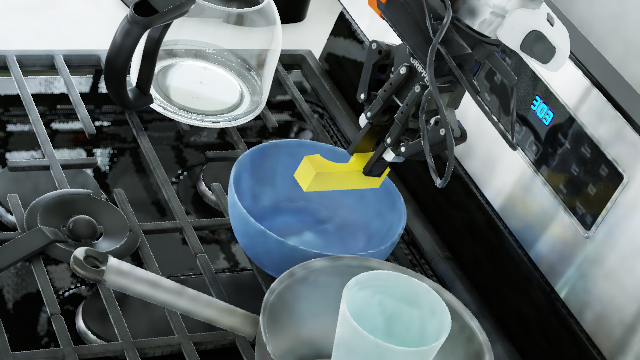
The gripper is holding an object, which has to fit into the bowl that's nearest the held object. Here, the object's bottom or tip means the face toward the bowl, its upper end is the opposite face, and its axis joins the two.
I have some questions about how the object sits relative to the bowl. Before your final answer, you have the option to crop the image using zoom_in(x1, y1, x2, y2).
zoom_in(230, 50, 540, 360)
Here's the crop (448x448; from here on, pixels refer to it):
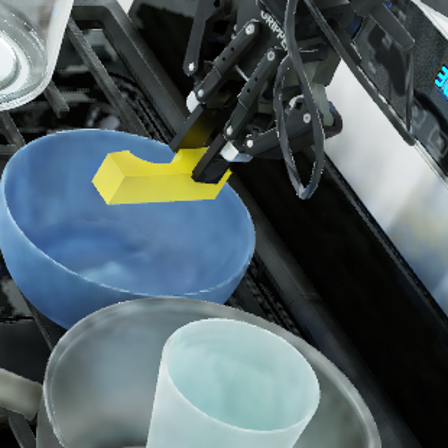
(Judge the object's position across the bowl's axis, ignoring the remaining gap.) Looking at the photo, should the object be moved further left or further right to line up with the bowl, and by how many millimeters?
Further left, 10 mm
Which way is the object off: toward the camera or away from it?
Away from the camera, 9 mm.
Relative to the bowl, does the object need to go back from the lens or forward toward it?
Forward toward the lens, 9 mm.
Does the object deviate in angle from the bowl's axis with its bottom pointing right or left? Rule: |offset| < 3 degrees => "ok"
left
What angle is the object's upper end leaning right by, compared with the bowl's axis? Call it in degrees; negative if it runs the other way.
11
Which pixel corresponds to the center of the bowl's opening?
[129, 209]
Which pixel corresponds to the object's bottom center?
[153, 189]
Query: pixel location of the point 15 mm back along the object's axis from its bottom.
[163, 172]
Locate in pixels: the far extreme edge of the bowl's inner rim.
[152, 141]
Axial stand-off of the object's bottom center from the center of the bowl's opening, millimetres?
15 mm
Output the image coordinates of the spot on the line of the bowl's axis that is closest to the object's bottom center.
[135, 191]
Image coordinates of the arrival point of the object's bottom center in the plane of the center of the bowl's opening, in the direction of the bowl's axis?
[147, 206]
